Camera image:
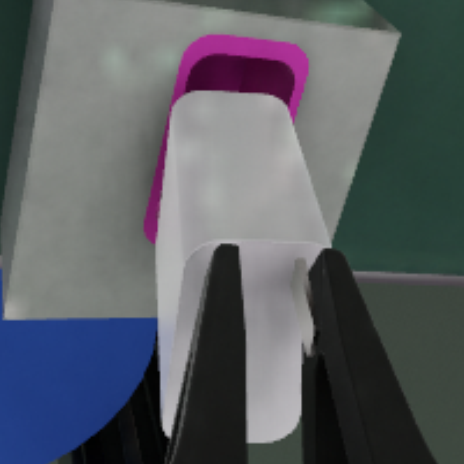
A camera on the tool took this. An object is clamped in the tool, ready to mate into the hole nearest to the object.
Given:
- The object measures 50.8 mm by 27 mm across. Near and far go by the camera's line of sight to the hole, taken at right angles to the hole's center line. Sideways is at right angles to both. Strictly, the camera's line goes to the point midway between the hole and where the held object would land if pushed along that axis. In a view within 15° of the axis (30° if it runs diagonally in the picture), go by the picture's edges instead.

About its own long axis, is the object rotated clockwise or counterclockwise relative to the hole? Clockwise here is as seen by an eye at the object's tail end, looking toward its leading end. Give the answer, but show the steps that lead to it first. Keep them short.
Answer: Across its leading end, its midline runs from [162, 182] to [275, 187]
Matched to the hole, that would run from [163, 176] to [274, 192]
So it's rolled about 6° counterclockwise
=> Counterclockwise

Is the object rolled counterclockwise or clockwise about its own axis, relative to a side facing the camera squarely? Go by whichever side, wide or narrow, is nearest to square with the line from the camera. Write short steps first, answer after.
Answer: Across its leading end, its midline runs from [162, 182] to [275, 187]
Square to the camera, that would run from [163, 193] to [276, 175]
So it's rolled about 14° clockwise
=> Clockwise

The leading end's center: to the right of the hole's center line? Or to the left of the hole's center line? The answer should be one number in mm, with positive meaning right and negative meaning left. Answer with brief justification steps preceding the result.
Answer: Leading end at [220, 184], hole at [224, 149]
Gap along the axis ≈ 14.1 mm
Pushed straight in, it lands at [206, 154]
Its miss has a component of 19.0 px left
Scale that way ≈ 3.98 px/mm
Offset = 19.0 / 3.98 = 4.8 mm
=> -4.8

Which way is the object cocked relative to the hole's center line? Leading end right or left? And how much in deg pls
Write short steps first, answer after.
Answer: Leading end at [220, 184]
50 mm back along its center line: [245, 347]
If it were straight, that would be at [288, 333]
The difference has a component of 45.4 px left
At about 5.51 px/mm, that's 45.4 / 5.51 = 8.2 mm
Its tail end leans asin(8.2 / 50) = 9° that way, so its leading end points right
=> Right, 9°

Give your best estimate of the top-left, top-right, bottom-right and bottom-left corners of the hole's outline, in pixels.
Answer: [193, 50], [301, 62], [251, 234], [151, 232]

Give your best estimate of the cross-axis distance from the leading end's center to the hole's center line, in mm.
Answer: 4.9 mm
